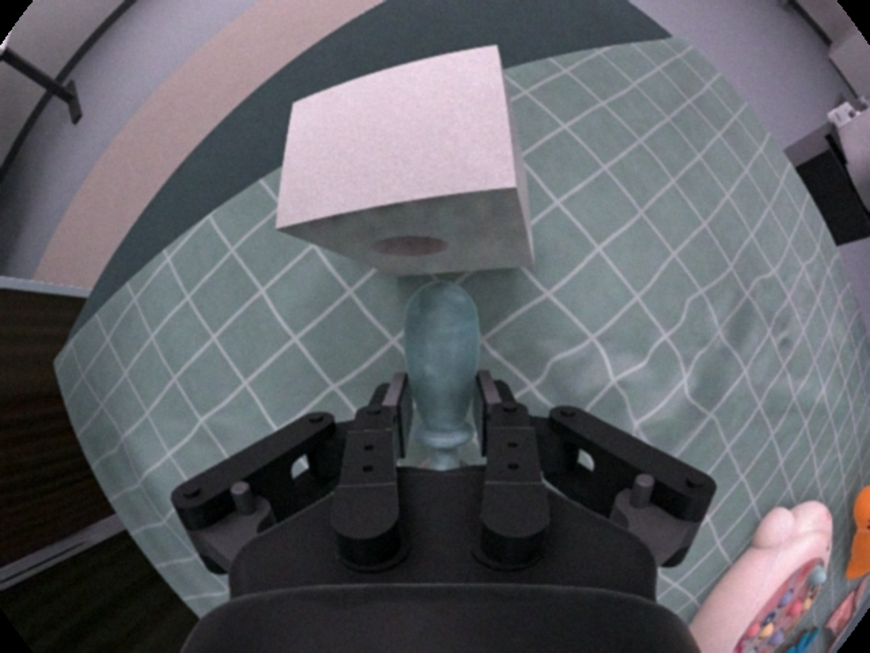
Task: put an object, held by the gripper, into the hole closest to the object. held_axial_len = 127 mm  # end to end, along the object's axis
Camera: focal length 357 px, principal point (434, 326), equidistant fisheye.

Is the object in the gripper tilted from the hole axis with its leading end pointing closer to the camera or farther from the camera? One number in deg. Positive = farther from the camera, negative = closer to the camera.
-7
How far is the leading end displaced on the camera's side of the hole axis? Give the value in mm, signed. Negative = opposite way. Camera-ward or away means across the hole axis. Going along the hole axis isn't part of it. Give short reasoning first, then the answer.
Leading end at (439, 280), hole at (409, 246)
Gap along the axis ≈ 14.3 mm
Pushed straight in, it lands at (439, 247)
Its miss has a component of 1.1 px farther from the camera
Scale that way ≈ 0.64 px/mm
Offset = 1.1 / 0.64 = 1.7 mm
So: -1.7
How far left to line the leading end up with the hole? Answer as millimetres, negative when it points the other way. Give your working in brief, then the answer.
Leading end at (439, 280), hole at (409, 246)
Gap along the axis ≈ 14.3 mm
Pushed straight in, it lands at (439, 247)
Its miss has a component of 29.7 px right
Scale that way ≈ 2.39 px/mm
Offset = 29.7 / 2.39 = 12.4 mm
So: 12.4
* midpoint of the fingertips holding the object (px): (442, 397)
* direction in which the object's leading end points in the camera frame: [-0.03, -1.00, -0.06]
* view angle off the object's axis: 86°
